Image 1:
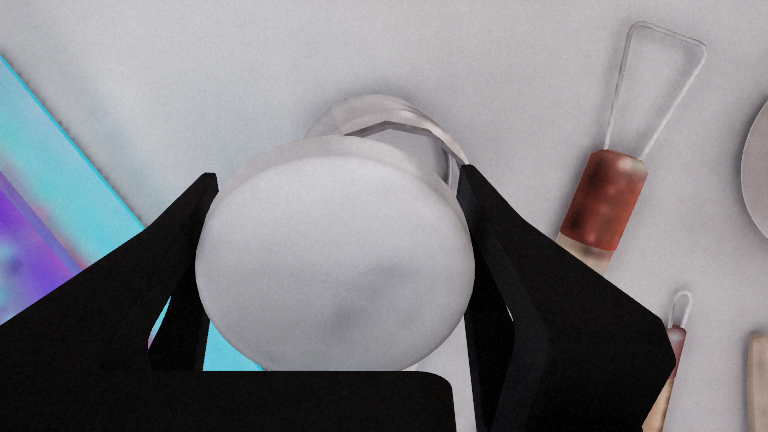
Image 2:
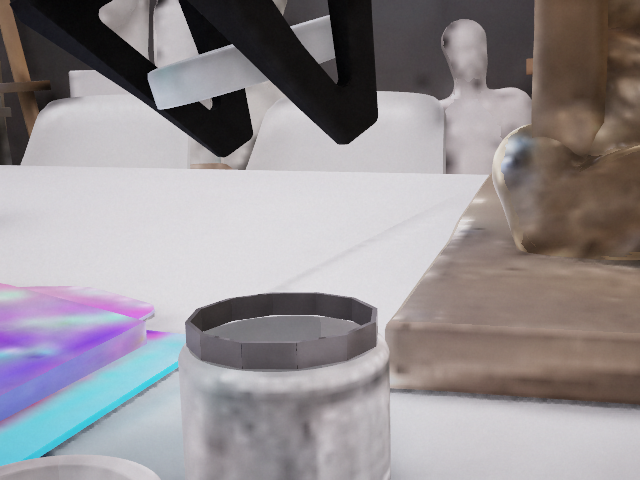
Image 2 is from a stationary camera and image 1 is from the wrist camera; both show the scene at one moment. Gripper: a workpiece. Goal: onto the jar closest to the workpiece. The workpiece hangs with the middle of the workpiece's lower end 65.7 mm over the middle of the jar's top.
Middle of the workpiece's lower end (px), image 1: [337, 255]
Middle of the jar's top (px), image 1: [392, 209]
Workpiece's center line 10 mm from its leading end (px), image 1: [336, 282]
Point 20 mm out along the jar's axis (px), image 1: [402, 228]
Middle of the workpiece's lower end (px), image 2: [256, 77]
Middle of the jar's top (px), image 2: [282, 314]
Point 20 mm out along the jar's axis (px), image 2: [280, 245]
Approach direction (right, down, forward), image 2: [0.03, 0.98, 0.19]
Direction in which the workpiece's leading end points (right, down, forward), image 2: [0.29, 0.93, 0.24]
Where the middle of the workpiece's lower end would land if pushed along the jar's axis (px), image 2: [265, 294]
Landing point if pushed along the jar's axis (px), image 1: [320, 182]
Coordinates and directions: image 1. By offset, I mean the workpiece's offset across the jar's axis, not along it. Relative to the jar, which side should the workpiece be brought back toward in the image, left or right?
Right
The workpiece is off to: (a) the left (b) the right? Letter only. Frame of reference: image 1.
a
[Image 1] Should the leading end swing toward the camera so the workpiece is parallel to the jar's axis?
No
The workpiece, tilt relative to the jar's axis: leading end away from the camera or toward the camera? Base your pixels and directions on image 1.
Toward
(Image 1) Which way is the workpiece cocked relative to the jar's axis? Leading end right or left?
Right
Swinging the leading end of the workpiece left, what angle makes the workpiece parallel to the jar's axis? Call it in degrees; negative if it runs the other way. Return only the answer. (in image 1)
10
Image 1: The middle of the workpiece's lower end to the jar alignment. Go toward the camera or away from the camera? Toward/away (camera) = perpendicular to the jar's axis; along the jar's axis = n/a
Away
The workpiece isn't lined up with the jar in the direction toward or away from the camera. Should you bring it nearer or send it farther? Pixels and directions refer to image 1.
Farther
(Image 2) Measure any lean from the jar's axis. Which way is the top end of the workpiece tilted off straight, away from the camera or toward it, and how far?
Toward the camera, 3 degrees
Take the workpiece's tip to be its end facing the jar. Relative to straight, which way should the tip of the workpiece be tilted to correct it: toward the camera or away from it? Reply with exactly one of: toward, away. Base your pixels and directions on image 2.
toward
